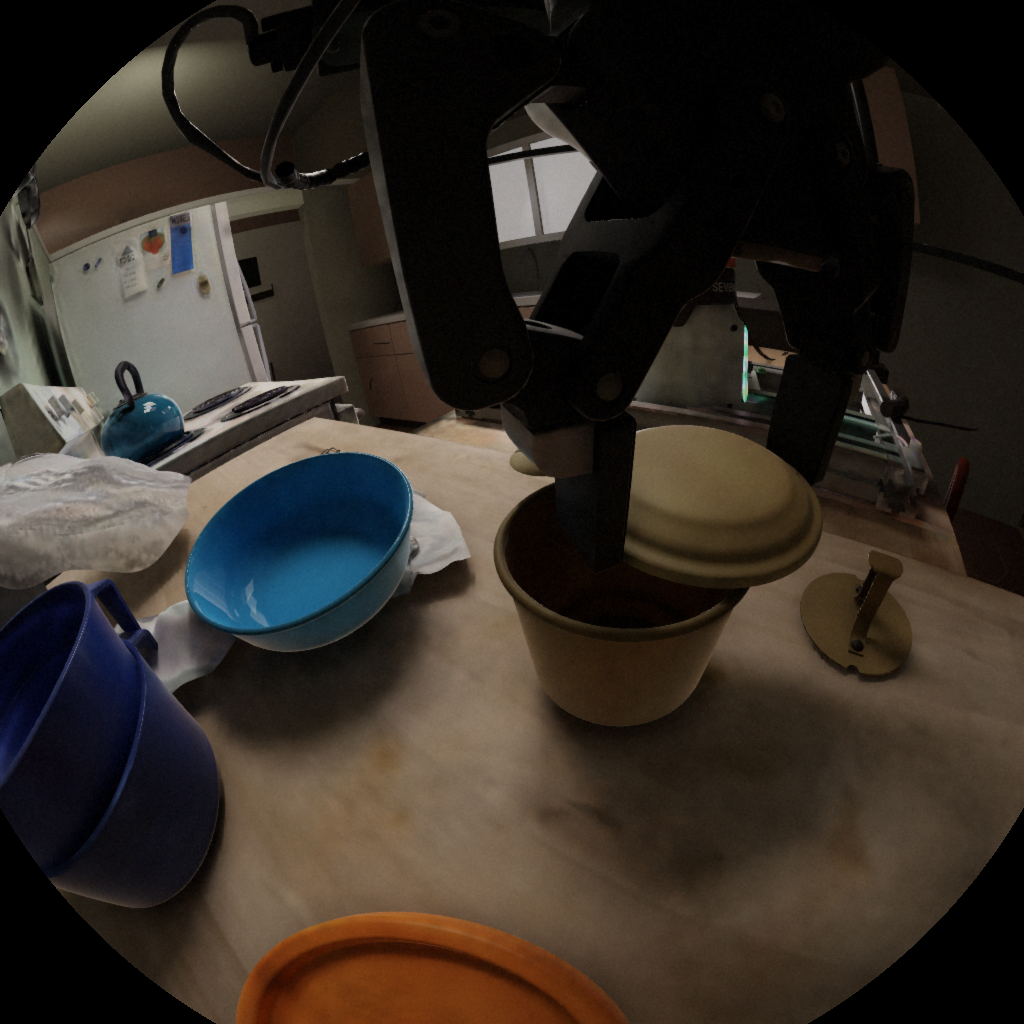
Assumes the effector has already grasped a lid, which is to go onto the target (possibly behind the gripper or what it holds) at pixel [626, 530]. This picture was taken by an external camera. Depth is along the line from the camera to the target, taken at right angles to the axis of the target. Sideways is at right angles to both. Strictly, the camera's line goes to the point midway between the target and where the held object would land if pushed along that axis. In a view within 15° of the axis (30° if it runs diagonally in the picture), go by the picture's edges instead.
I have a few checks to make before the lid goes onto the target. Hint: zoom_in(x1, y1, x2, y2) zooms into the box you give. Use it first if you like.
zoom_in(430, 140, 1000, 710)
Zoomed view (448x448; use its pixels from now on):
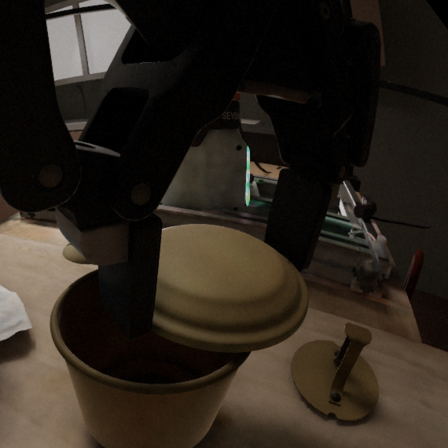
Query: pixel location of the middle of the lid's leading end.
(211, 276)
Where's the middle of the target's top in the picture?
(154, 307)
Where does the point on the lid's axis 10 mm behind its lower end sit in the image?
(215, 252)
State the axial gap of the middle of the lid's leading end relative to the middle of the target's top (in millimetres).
3.5 mm
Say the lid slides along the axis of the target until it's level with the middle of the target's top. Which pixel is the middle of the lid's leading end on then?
(210, 285)
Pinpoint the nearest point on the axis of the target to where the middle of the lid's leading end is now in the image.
(154, 298)
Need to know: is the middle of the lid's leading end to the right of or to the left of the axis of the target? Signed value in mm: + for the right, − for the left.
+19.4
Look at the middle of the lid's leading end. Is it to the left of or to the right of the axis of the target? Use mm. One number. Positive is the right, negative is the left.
+19.4
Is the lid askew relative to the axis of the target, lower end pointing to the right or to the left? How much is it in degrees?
Left, 2 degrees
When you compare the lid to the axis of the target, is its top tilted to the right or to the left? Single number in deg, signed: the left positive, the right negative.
-2
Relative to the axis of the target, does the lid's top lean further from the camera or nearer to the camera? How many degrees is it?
Nearer, 3 degrees
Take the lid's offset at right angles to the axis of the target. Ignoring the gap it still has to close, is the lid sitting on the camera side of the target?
No
